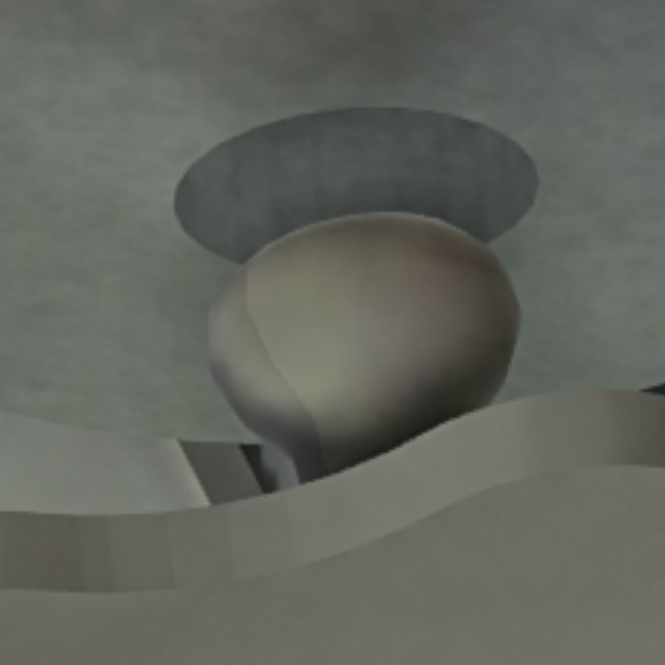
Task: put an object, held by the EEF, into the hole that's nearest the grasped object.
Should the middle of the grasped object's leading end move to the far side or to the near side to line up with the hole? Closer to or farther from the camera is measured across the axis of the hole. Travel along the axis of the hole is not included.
far side
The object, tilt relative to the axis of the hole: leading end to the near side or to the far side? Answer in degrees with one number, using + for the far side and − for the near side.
1
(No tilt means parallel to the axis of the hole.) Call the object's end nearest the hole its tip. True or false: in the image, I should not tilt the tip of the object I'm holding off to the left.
True
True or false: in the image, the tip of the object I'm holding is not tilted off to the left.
False
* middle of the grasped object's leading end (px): (351, 252)
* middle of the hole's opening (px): (357, 196)
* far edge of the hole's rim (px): (361, 277)
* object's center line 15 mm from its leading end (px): (409, 601)
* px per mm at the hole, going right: 24.2
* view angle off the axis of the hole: 63°
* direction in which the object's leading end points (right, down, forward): [-0.18, -0.80, 0.57]
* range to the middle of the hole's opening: 14.3 cm
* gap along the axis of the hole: 4 mm
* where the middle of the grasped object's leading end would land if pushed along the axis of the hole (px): (346, 173)
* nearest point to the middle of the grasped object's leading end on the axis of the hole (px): (362, 274)
